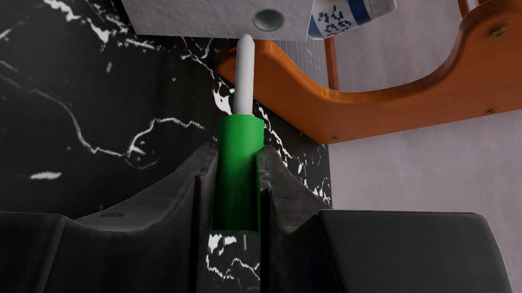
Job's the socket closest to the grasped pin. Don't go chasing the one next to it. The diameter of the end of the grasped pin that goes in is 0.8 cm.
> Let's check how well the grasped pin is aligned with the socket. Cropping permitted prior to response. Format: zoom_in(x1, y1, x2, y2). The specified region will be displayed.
zoom_in(170, 0, 290, 120)
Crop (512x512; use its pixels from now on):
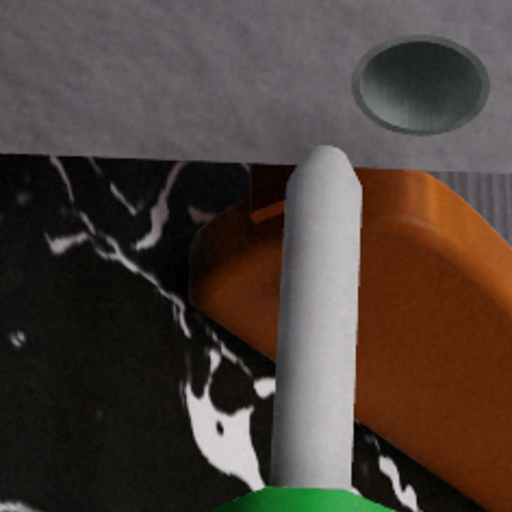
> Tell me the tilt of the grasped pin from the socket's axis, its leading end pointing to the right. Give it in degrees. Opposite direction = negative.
-1
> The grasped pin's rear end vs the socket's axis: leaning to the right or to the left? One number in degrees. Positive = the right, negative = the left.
1
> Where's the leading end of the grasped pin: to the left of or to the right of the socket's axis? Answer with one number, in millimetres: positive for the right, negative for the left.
-10
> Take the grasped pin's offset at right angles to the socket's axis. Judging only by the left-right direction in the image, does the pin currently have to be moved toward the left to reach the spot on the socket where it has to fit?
No
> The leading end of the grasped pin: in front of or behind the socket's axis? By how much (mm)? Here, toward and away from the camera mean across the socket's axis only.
4 mm behind
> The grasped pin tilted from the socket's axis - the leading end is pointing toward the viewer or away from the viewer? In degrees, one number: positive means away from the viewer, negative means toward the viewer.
-5
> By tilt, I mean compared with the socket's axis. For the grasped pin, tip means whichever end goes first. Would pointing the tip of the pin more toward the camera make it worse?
Yes
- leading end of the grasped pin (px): (325, 157)
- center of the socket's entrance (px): (420, 87)
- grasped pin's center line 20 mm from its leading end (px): (317, 321)
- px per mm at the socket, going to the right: 9.4
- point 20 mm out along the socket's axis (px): (415, 240)
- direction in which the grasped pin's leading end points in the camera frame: [0.03, -0.95, 0.33]
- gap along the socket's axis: 6 mm
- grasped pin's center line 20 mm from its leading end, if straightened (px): (315, 312)
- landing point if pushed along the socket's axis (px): (328, 109)
